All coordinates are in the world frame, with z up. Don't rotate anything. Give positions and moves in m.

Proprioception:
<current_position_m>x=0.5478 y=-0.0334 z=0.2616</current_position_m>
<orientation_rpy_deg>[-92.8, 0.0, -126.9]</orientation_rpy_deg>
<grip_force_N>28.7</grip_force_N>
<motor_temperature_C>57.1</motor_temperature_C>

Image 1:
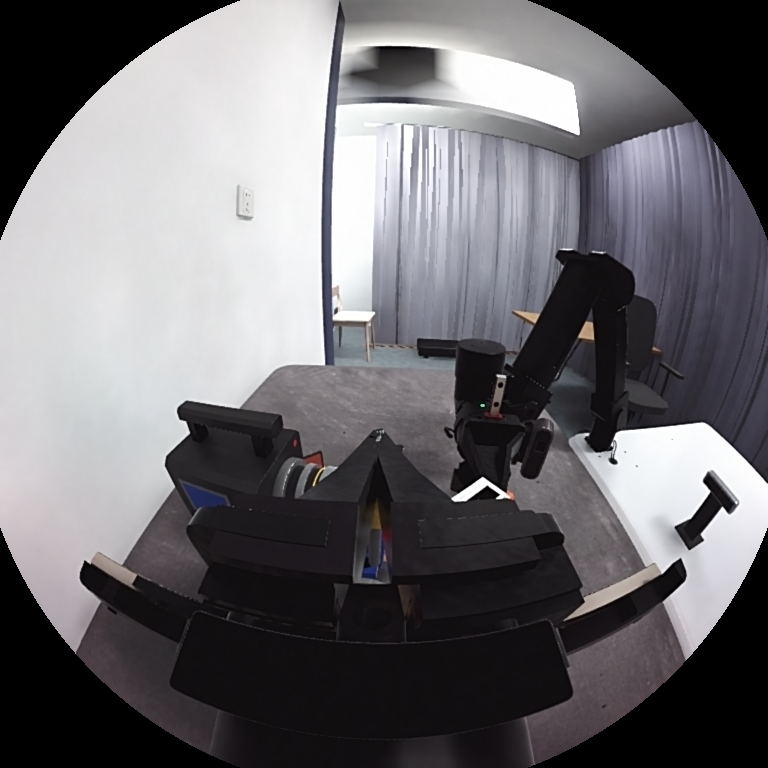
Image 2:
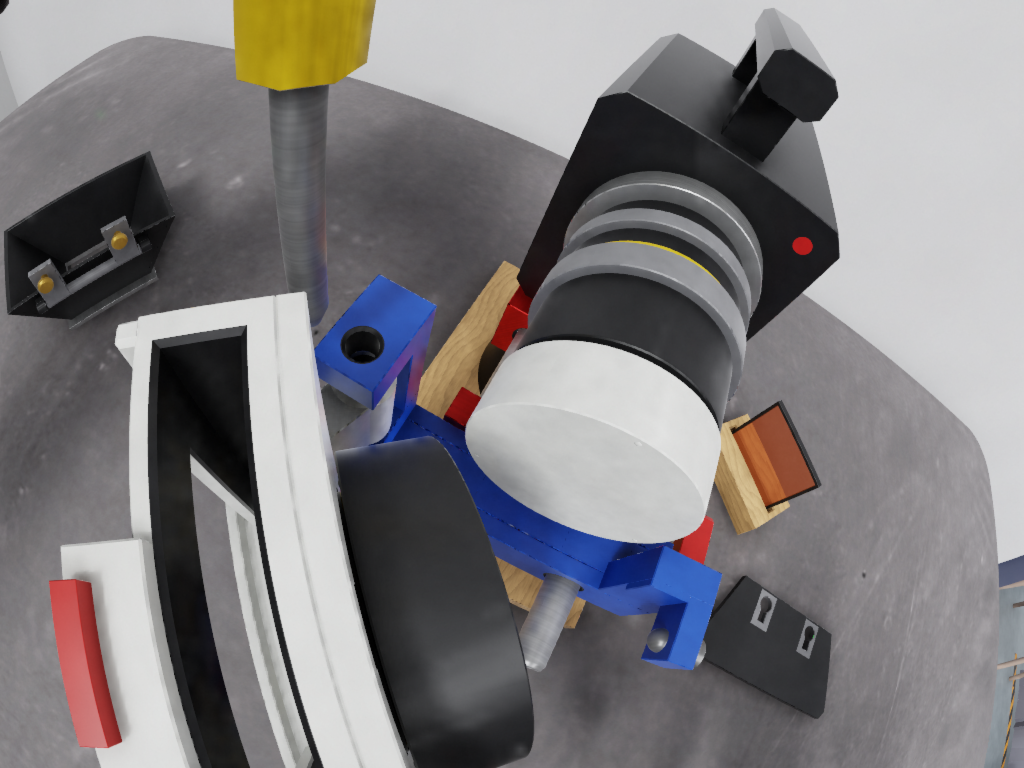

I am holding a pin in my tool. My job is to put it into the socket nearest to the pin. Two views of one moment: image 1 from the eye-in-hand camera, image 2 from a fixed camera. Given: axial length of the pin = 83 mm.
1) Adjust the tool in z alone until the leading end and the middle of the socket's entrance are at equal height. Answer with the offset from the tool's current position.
x=0.0000 y=0.0000 z=-0.0116
